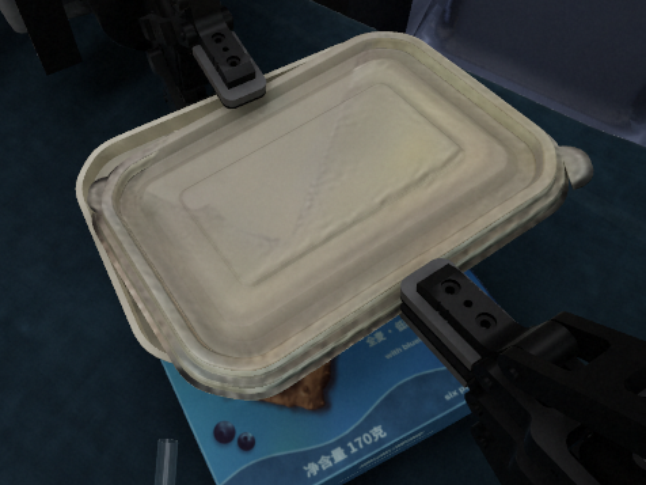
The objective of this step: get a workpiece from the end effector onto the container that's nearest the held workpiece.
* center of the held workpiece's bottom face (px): (320, 188)
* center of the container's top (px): (286, 180)
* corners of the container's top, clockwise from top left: (58, 159), (380, 25), (543, 205), (158, 394)
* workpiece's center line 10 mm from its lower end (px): (320, 173)
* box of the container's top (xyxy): [58, 25, 543, 394]
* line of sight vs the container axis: 33 degrees
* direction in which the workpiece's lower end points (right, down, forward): [0.14, 0.59, 0.79]
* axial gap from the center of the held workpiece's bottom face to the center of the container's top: 8.6 mm
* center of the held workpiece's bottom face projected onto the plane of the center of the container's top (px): (319, 198)
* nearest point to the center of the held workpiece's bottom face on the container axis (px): (287, 170)
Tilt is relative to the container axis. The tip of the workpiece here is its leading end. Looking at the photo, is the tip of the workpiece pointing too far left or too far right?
It's pointing too far right.
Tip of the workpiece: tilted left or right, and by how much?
Right by 4°
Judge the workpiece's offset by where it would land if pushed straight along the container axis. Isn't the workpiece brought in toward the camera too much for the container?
Yes
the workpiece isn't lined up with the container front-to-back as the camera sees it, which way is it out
forward, toward the camera
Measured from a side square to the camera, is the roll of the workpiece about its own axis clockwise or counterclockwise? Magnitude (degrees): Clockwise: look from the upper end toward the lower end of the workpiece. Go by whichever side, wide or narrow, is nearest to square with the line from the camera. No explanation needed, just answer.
36 degrees counterclockwise
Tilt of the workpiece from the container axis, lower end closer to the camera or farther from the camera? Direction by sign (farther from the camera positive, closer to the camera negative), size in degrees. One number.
-4
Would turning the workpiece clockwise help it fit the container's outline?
Yes.
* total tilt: 6 degrees
